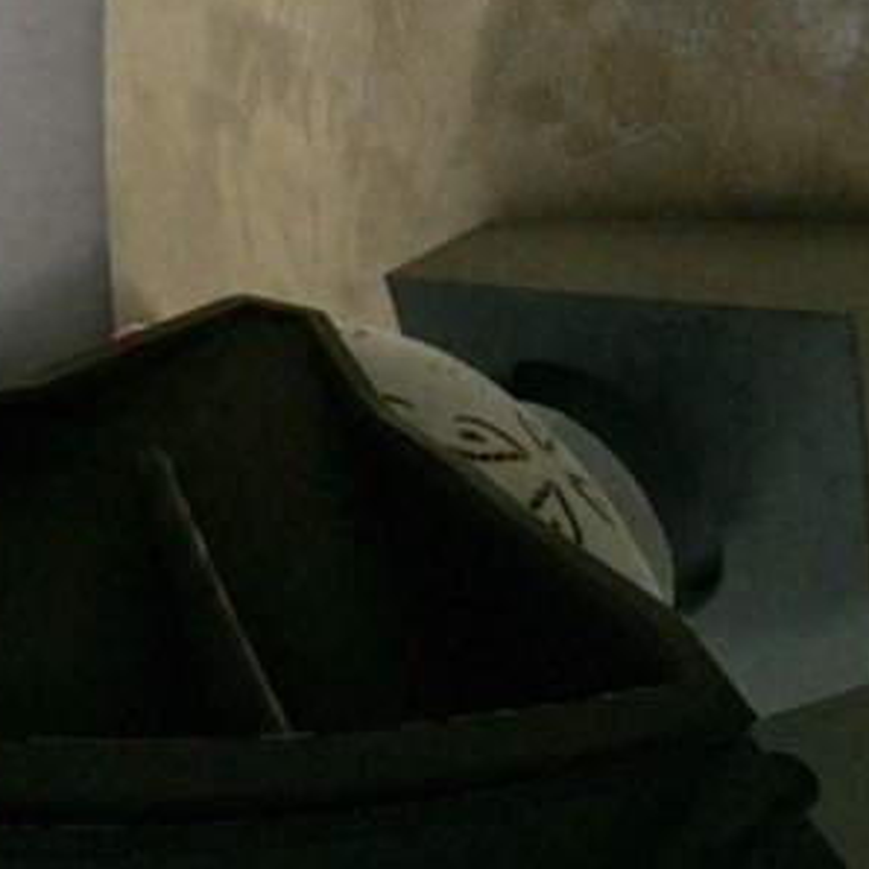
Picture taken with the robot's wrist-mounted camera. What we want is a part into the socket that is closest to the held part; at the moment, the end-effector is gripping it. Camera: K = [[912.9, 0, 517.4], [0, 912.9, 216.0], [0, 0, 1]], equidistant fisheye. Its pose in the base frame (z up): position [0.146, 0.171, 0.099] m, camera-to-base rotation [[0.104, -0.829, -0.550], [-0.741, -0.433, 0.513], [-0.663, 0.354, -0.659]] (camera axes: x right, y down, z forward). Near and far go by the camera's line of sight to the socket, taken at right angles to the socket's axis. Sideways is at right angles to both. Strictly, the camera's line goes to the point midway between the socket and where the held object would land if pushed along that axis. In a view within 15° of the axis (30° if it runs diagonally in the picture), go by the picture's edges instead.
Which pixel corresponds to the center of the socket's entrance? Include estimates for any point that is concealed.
(586, 501)

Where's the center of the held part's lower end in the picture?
(570, 522)

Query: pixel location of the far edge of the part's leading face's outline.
(522, 564)

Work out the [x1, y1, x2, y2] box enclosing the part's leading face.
[479, 398, 677, 635]

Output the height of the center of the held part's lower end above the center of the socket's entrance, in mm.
10

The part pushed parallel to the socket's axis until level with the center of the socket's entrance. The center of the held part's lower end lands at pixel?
(606, 491)

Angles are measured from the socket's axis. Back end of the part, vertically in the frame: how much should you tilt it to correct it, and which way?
6°, down

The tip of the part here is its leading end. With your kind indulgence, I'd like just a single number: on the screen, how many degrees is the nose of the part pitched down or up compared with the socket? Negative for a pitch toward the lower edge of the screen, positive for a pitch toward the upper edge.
-6°

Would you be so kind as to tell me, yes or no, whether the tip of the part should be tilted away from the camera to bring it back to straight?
Yes

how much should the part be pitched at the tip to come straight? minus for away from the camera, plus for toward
-2°

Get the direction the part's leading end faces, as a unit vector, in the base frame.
[-0.01, -0.10, -0.99]

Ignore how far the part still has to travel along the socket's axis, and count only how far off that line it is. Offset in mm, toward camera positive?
7 mm

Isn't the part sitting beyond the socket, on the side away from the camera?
No

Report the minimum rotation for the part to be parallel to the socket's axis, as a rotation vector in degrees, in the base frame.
[6, 0, 0]

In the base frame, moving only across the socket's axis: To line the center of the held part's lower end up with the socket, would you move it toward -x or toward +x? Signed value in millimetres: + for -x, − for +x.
6
